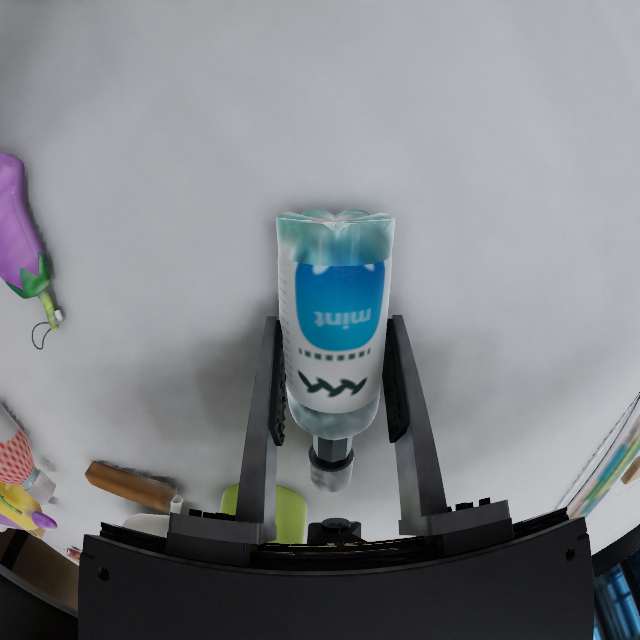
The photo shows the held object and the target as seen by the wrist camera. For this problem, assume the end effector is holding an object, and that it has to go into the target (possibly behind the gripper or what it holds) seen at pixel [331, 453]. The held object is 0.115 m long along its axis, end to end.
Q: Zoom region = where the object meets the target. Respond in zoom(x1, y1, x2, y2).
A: zoom(260, 330, 410, 480)
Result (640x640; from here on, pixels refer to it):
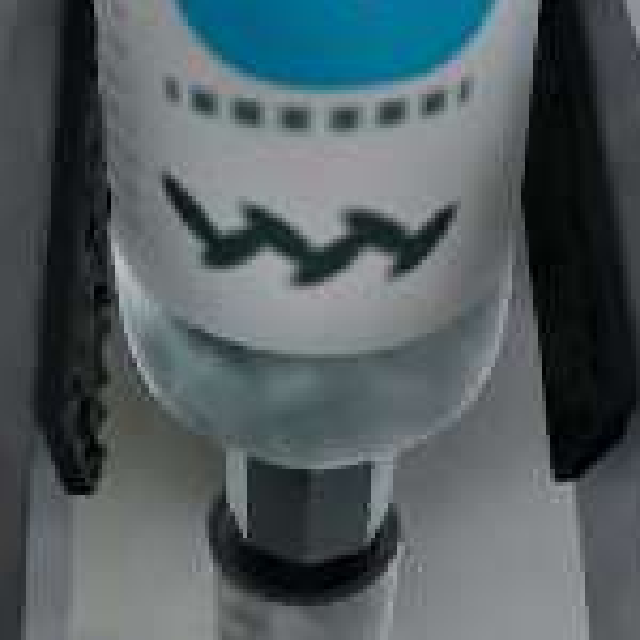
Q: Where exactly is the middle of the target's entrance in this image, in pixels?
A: (303, 528)
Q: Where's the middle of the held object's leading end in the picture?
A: (308, 504)
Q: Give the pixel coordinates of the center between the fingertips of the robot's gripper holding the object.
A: (316, 24)
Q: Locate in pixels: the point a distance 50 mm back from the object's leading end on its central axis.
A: (315, 175)
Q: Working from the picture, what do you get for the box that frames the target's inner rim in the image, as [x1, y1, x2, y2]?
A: [222, 466, 386, 594]
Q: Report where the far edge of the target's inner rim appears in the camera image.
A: (305, 466)
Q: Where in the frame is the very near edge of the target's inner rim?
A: (300, 594)
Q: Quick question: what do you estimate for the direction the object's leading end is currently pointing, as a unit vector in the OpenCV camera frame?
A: [0.01, 0.90, 0.44]
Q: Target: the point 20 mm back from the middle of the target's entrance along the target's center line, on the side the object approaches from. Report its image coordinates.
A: (307, 425)
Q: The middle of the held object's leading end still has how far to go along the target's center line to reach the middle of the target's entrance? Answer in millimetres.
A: 7.4 mm
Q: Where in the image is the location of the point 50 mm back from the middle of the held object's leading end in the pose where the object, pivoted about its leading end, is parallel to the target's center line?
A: (320, 186)
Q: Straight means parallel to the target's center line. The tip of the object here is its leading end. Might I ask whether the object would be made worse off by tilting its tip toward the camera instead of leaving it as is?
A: Yes
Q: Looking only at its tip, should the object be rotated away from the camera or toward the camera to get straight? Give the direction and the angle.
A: Away from the camera, 2°
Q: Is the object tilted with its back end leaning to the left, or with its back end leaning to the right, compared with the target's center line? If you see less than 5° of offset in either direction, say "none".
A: none
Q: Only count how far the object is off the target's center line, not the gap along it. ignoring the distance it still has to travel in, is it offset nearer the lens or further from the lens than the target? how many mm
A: nearer the lens, 1.9 mm
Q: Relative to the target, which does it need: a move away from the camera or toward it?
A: away
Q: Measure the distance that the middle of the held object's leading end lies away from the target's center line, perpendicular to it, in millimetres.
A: 2.0 mm
